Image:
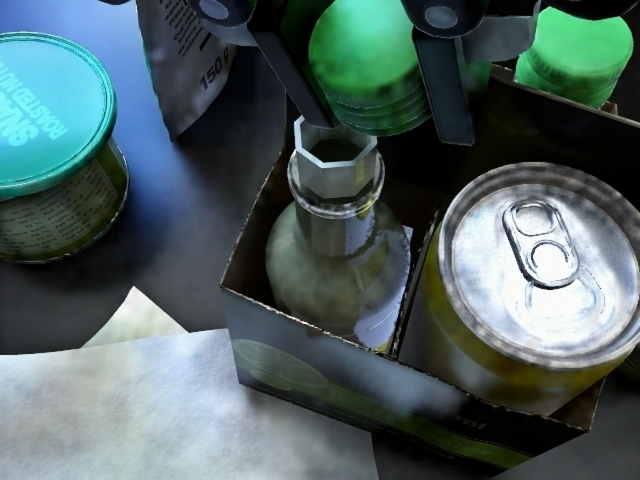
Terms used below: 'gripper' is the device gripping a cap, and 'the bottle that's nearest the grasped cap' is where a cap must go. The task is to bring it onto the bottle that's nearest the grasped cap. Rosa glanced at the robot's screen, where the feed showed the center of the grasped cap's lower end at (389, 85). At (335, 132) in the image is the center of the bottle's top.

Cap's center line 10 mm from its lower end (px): (378, 57)
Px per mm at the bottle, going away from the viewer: 3.5
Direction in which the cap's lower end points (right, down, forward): [0.31, 0.33, 0.89]
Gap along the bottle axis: 19.0 mm
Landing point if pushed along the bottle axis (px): (384, 138)
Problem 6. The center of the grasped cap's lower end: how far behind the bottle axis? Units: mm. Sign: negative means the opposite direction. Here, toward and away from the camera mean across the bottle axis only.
-1.4
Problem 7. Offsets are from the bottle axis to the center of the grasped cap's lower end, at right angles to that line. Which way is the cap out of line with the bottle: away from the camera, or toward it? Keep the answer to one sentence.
It is out of line toward the camera.
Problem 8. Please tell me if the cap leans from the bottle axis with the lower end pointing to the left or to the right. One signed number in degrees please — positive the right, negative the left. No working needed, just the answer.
16
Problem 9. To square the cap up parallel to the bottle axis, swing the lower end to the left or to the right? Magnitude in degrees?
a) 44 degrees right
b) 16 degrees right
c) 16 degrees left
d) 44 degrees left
c
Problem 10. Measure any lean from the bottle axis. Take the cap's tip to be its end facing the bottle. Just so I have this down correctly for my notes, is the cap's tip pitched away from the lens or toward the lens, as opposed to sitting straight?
Away
